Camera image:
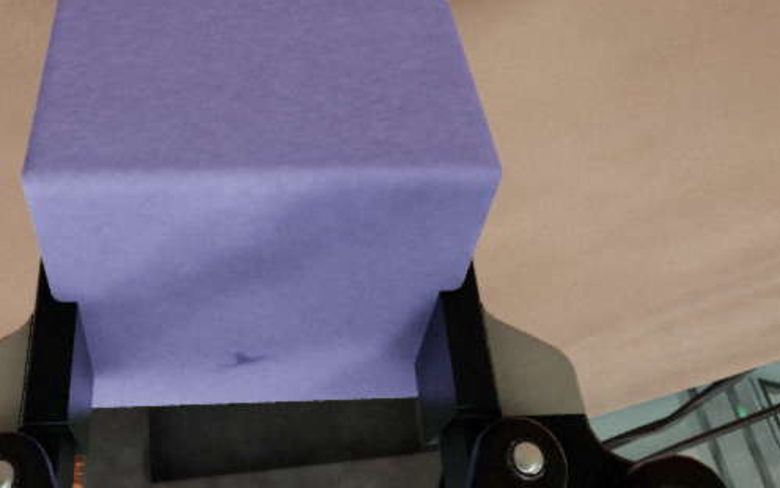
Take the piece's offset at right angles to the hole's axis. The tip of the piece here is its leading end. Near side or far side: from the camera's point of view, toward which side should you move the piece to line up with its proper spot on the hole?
Near side
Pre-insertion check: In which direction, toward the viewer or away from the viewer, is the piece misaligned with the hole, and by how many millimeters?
Away from the viewer, 2.8 mm
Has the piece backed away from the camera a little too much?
Yes
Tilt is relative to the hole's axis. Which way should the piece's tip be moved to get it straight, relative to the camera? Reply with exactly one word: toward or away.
away
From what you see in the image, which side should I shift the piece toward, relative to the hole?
The right
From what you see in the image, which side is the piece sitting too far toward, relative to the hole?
The left
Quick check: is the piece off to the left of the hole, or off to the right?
It's off to the left.
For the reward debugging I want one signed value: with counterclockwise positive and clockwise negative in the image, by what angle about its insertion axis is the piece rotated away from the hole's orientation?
-3.6°
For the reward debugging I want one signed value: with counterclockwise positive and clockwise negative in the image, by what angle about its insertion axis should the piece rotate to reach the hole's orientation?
3.6°
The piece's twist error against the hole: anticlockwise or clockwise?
The twist error is clockwise.
